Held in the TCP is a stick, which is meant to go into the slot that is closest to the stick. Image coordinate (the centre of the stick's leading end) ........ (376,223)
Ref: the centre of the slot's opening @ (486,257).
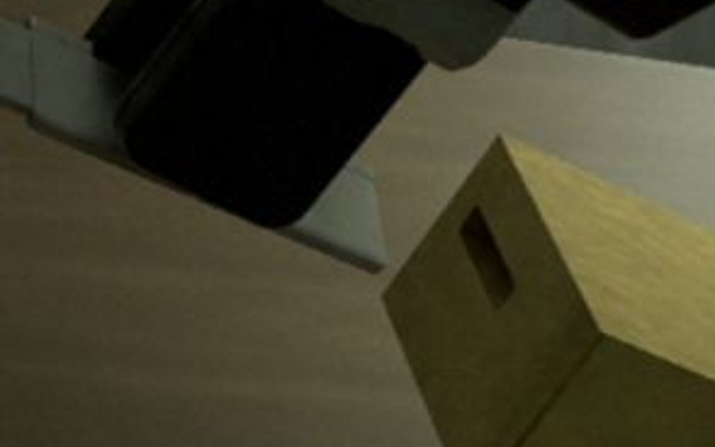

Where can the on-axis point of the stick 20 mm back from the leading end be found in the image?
(225,157)
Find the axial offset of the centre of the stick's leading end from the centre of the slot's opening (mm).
17.1
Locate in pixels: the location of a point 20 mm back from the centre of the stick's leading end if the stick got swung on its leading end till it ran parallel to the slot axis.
(223,157)
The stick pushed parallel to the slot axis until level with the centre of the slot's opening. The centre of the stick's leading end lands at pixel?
(498,275)
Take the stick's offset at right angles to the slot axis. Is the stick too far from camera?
No
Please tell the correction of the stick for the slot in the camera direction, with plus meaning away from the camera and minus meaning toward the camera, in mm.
+4.1 mm
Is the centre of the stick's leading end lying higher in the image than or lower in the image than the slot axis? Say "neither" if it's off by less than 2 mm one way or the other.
neither
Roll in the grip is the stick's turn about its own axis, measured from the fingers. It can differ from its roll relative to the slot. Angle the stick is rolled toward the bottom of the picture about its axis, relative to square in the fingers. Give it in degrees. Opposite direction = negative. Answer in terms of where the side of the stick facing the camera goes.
+15
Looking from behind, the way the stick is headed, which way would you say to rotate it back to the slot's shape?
Counterclockwise.
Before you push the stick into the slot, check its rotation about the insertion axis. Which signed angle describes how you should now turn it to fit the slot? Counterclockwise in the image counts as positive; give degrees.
+13°
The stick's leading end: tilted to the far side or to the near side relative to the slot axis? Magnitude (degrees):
1° to the far side
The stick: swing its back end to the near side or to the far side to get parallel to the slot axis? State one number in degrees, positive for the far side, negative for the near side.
+1
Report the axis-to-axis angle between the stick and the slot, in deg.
1
